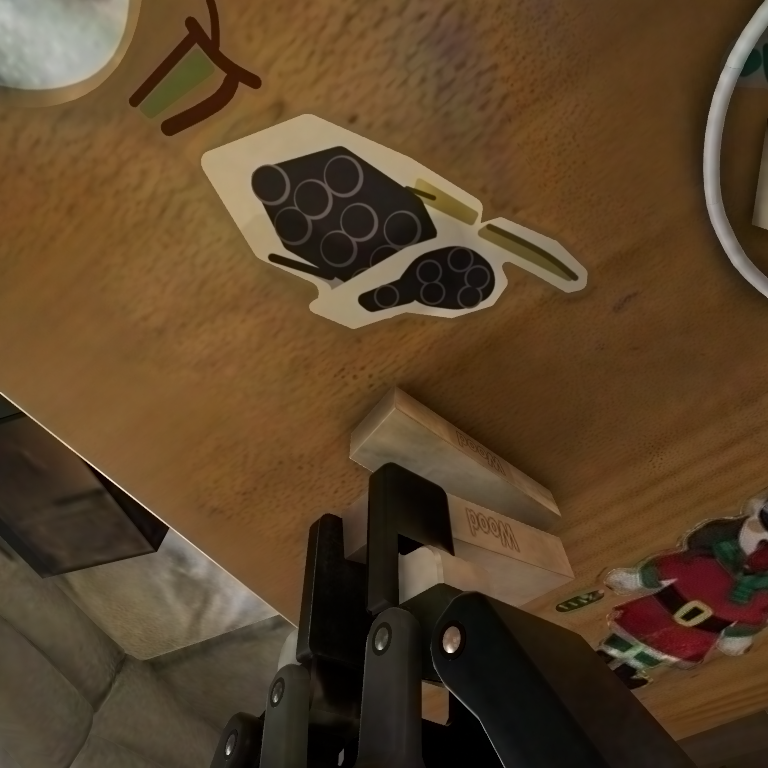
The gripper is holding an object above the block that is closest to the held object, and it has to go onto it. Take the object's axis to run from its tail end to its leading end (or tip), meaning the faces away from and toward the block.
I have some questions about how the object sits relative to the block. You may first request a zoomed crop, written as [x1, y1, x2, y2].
[230, 270, 660, 700]
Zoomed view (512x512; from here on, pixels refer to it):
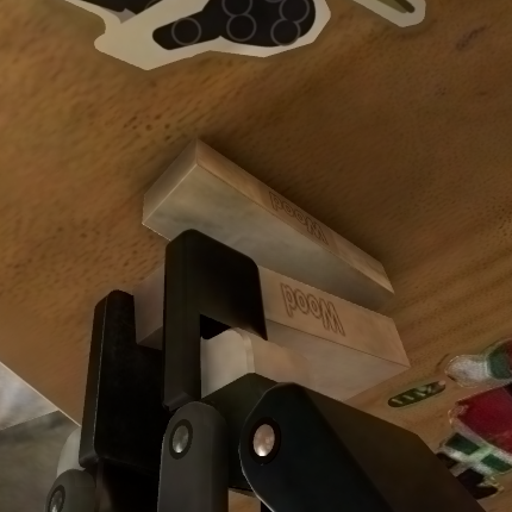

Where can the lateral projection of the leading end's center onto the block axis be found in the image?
[281, 295]

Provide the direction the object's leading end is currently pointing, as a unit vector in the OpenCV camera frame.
[-0.11, -0.71, 0.70]

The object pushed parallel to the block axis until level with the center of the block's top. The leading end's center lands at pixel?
[265, 270]

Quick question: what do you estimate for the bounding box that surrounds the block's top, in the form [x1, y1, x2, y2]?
[139, 161, 398, 344]

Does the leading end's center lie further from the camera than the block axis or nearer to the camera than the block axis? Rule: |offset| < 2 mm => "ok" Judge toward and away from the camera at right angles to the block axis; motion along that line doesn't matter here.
Further

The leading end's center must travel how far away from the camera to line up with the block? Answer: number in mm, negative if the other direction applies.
-2.6

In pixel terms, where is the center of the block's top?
[273, 261]

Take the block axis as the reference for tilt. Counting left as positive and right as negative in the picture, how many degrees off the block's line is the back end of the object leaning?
-1.7°

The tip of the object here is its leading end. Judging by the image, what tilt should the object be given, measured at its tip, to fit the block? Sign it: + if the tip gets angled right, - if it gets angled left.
1.7°

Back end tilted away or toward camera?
away

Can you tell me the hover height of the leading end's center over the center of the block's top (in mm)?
13.9

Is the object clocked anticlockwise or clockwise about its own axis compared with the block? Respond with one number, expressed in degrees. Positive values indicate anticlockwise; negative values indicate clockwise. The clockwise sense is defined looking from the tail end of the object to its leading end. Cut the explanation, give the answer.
-0.8

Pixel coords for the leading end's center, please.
[272, 304]

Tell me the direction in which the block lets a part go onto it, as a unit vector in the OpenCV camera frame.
[-0.01, -0.47, 0.88]

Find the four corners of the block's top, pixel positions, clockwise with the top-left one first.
[196, 161], [398, 295], [338, 344], [139, 224]
